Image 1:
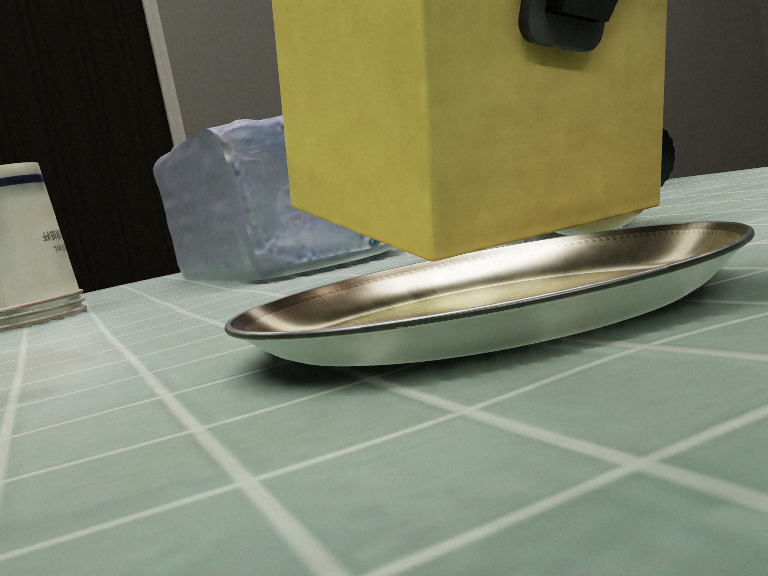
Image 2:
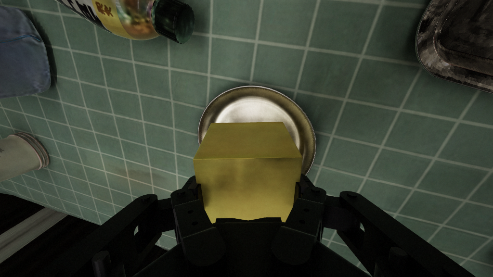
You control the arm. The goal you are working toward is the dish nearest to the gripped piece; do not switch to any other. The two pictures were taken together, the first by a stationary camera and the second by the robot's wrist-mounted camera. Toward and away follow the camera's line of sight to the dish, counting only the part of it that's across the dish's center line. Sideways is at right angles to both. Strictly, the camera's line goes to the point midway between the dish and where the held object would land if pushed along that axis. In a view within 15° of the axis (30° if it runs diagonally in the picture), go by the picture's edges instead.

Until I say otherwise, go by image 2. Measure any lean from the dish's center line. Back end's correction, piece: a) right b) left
b
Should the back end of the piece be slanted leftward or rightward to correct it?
It should be slanted leftward.
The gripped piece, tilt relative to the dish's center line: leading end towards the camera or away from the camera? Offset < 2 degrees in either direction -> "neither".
away
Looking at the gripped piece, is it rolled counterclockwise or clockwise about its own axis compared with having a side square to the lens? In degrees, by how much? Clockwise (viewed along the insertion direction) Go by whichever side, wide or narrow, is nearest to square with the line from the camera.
0 degrees
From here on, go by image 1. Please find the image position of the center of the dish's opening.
[479, 273]
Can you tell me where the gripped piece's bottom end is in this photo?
[466, 207]
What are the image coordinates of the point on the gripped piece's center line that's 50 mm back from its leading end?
[460, 13]
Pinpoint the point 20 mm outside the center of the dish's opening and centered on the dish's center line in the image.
[465, 200]
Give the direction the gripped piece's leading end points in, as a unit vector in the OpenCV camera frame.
[0.06, 0.94, 0.32]
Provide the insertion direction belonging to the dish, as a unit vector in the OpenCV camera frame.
[0.19, 0.98, 0.11]
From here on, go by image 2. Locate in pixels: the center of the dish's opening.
[252, 146]
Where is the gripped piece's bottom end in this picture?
[247, 153]
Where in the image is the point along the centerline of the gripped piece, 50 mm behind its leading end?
[247, 183]
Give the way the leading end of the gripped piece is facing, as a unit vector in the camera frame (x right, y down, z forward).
[-0.01, -0.41, 0.91]
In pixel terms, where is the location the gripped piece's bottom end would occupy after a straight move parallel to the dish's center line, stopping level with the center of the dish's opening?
[251, 146]
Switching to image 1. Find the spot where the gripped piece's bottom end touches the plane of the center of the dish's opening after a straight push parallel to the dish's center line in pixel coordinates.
[478, 272]
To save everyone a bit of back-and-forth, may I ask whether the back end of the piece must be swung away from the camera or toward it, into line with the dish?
Away
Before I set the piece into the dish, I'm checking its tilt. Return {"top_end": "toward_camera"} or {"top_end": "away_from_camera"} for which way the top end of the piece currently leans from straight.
{"top_end": "toward_camera"}
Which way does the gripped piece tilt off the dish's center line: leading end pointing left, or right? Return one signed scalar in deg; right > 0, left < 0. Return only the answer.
-8
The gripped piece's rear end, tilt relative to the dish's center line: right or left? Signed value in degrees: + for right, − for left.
8
